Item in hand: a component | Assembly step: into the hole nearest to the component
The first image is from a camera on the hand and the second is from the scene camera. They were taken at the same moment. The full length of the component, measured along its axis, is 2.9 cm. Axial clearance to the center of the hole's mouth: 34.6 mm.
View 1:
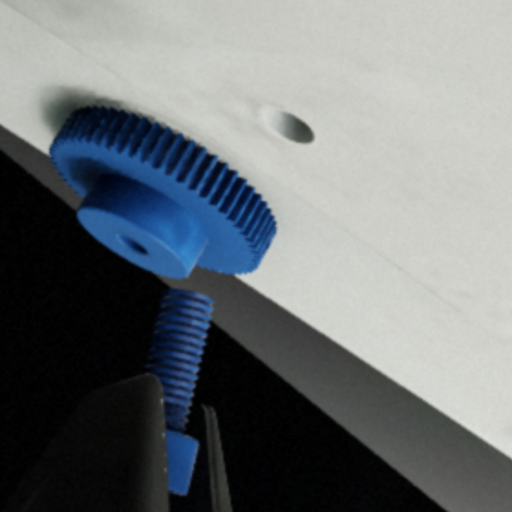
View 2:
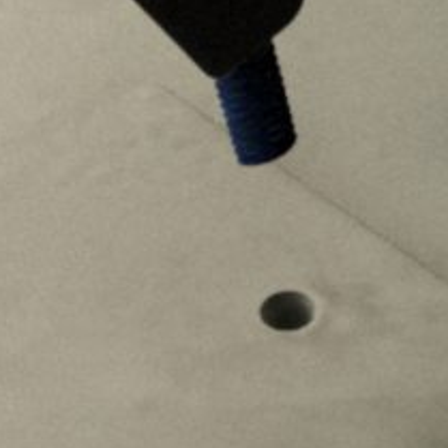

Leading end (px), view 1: [188, 297]
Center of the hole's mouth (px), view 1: [289, 127]
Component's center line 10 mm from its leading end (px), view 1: [173, 361]
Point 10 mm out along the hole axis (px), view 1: [261, 176]
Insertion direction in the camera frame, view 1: [0.48, -0.85, 0.24]
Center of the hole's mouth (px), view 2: [288, 310]
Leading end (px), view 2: [266, 148]
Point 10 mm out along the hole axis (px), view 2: [287, 265]
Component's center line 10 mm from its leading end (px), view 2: [246, 76]
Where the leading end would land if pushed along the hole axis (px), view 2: [273, 329]
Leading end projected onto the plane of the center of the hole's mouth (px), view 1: [291, 113]
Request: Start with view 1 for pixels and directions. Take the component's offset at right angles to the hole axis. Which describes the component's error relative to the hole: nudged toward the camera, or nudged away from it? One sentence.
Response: It's nudged toward the camera.
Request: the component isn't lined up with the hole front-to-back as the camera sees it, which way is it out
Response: forward, toward the camera
